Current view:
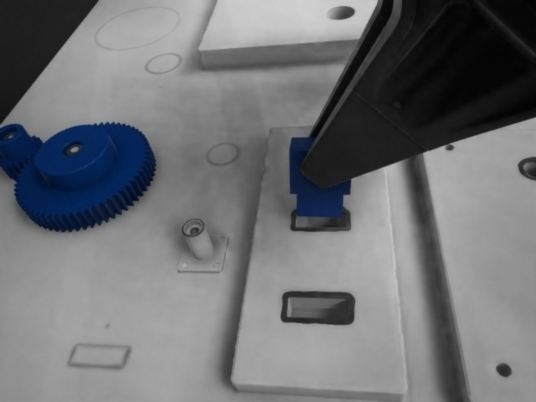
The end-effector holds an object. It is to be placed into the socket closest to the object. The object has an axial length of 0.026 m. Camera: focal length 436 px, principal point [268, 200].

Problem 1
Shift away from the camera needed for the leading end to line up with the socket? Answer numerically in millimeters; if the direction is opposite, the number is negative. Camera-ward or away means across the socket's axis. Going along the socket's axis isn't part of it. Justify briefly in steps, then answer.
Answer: Leading end at [319, 211], socket at [320, 216]
Gap along the axis ≈ 3.2 mm
Pushed straight in, it lands at [320, 216]
Its miss has a component of 0.1 px away from the camera
Scale that way ≈ 2.07 px/mm
Offset = 0.1 / 2.07 = 0.0 mm
=> 0.0
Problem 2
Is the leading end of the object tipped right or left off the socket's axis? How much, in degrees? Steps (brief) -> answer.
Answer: Leading end at [319, 211]
10 mm back along its center line: [320, 187]
If it were straight, that would be at [318, 192]
The difference has a component of 2.2 px right
At about 2.84 px/mm, that's 2.2 / 2.84 = 0.8 mm
Its upper end leans asin(0.8 / 10) = 5° that way, so its leading end points left
=> Left, 5°
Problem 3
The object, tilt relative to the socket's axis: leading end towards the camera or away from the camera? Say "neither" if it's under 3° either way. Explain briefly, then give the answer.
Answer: If it were straight, the object would be seen about 40° from end-on
It's seen about 59° from end-on
Its upper end leans 59 - 40 = 19° away from the camera, so its leading end points towards the camera
=> Towards
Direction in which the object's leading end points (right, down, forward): [0.04, 0.87, 0.49]
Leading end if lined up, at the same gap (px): [320, 211]
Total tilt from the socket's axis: 20°
